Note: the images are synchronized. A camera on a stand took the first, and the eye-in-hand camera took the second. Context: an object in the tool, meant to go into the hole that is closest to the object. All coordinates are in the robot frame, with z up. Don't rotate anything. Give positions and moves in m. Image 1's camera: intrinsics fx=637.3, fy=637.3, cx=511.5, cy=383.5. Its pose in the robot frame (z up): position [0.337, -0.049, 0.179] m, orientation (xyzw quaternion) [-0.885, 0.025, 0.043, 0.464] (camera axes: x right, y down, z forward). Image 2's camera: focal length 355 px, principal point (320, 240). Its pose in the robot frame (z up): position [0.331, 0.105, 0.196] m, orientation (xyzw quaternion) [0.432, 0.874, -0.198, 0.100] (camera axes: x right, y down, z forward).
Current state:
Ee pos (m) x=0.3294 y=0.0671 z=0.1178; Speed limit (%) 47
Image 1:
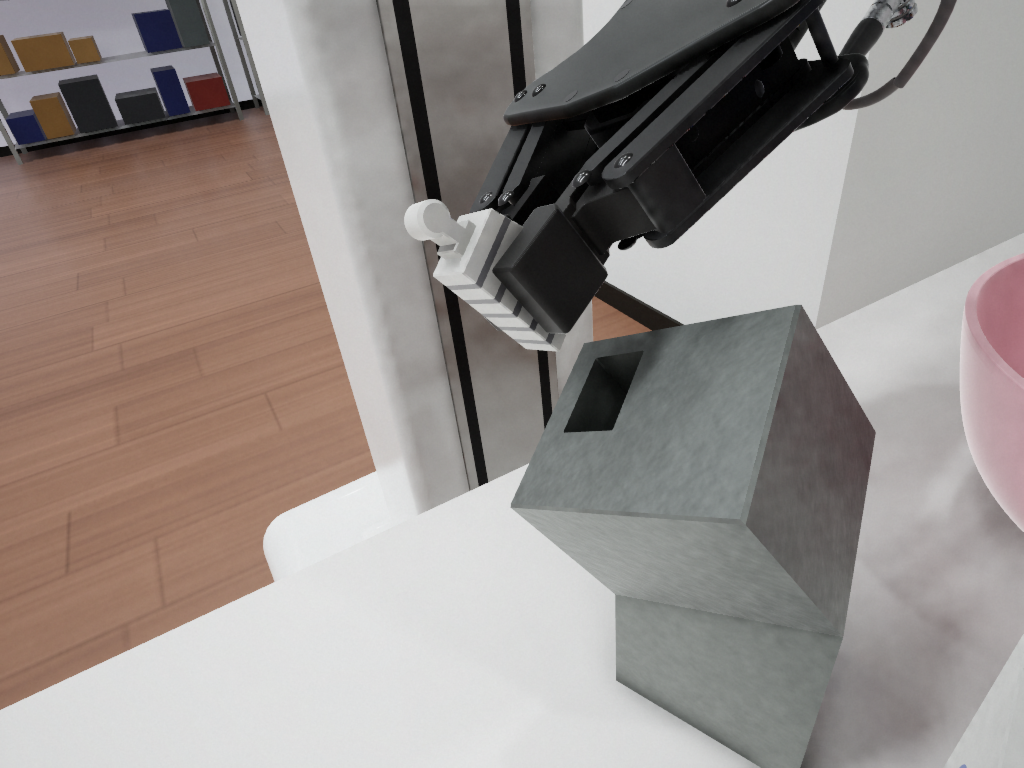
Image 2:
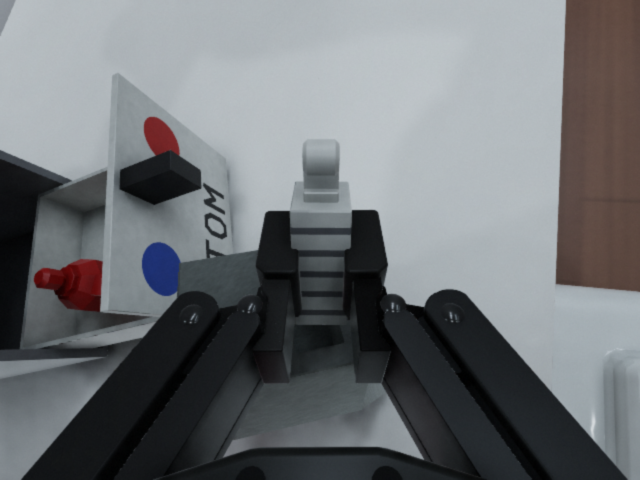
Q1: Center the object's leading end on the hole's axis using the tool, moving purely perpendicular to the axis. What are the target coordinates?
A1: x=0.3271 y=0.0605 z=0.1159
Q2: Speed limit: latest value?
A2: 47%
